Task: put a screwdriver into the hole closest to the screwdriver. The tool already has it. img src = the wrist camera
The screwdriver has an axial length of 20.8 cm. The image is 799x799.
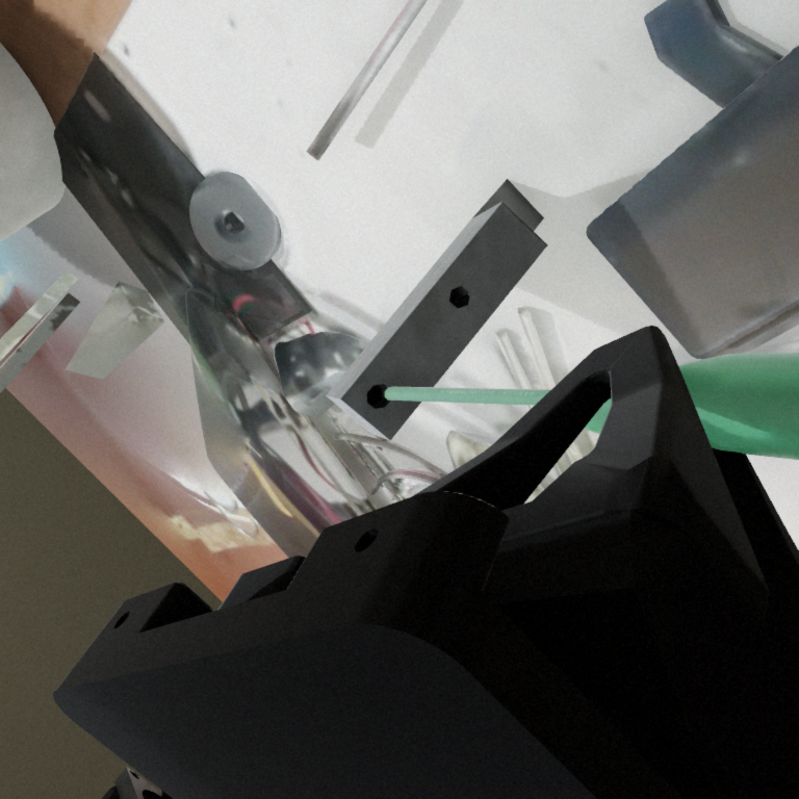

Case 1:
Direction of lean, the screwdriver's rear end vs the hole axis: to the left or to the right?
right
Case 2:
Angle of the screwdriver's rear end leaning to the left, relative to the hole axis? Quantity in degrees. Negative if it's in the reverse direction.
-8
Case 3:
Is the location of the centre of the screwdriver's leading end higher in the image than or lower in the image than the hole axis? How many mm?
higher, 1.6 mm
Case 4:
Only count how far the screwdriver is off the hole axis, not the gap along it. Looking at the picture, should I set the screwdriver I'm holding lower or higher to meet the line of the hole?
lower
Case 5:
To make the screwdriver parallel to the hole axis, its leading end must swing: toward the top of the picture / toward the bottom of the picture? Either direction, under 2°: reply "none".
none
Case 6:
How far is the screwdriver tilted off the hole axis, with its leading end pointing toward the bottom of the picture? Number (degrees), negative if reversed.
1
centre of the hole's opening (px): [379, 395]
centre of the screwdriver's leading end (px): [390, 393]
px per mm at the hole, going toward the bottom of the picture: 2.6
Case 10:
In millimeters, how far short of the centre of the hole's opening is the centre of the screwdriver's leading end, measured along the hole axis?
Can't tell exactly when looking along the axis: roughly 7 to 39 mm. A look from the side would help.
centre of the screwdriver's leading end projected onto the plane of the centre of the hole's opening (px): [381, 391]
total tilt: 8°
